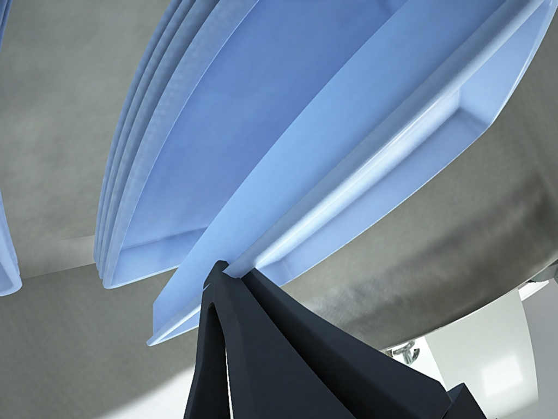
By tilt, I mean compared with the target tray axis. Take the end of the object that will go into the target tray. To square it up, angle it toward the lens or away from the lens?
Toward the lens
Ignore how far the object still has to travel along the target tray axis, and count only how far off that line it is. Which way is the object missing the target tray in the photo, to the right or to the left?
It's missing it to the right.
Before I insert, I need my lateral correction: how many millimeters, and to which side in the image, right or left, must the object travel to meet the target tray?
18 mm, left
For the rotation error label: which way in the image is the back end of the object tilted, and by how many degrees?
Right, 2.7°
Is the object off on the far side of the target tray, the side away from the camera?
Yes
